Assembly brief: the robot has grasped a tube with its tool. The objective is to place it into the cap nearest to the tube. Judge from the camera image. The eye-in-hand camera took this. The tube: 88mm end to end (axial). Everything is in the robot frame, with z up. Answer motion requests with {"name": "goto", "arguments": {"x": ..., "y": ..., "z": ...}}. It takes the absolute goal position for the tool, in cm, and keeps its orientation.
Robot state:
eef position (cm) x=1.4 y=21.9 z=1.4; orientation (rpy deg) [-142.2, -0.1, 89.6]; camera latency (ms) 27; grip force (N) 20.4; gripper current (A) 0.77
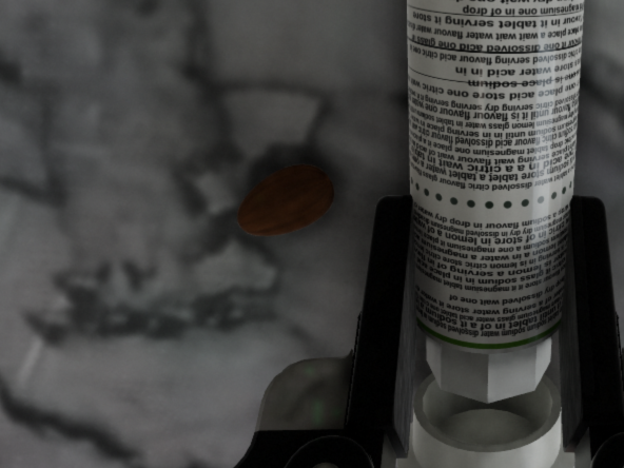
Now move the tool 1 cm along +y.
{"name": "goto", "arguments": {"x": 1.4, "y": 22.9, "z": 1.4}}

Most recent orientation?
[-142.2, -0.1, 89.6]
